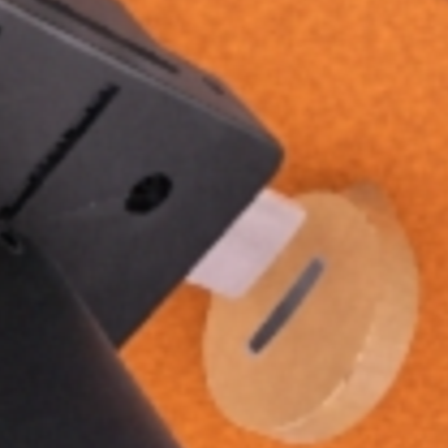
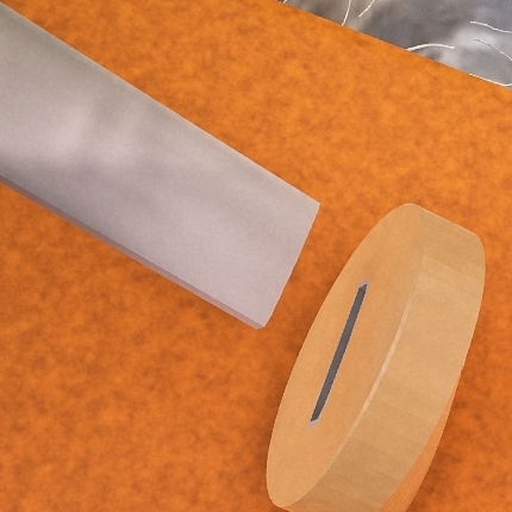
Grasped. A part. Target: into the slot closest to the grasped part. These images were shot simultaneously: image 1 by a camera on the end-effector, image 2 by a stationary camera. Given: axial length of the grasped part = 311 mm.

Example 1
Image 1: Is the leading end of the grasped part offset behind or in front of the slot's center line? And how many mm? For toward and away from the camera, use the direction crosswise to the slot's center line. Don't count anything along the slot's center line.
5 mm in front

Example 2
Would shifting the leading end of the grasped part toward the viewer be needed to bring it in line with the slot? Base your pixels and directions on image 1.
no

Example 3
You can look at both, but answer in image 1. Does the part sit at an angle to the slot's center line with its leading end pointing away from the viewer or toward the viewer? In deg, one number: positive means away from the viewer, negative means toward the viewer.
9

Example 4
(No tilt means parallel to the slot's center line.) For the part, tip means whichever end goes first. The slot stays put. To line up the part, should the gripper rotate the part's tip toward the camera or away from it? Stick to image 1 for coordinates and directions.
Rotate the tip 9° toward the camera.

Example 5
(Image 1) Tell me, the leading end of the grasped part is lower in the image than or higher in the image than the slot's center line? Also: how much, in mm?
11 mm higher

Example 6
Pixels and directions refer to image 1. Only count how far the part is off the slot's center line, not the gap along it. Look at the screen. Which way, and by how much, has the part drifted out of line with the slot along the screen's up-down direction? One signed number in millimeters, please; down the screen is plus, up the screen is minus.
-11 mm
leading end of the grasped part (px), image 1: (269, 254)
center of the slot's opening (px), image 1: (286, 308)
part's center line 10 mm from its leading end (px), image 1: (242, 242)
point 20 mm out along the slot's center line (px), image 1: (227, 284)
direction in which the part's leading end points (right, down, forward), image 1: [0.66, 0.45, 0.60]
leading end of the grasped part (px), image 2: (290, 265)
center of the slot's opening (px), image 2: (340, 351)
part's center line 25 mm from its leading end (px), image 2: (184, 199)
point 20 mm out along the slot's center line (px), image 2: (249, 309)
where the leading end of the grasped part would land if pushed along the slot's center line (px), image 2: (360, 297)
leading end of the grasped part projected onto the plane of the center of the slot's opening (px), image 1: (313, 273)
